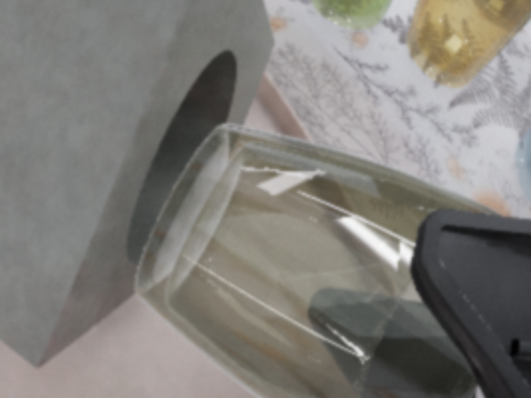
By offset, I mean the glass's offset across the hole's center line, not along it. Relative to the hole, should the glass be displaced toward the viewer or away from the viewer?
Away from the viewer

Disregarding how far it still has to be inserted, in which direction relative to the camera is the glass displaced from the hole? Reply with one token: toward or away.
toward

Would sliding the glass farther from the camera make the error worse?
No

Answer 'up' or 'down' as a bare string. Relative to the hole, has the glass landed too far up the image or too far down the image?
down

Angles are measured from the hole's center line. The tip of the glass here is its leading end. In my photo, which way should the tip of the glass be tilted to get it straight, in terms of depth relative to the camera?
Toward the camera

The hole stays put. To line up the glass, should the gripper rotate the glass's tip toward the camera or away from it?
Rotate the tip 1.7° toward the camera.
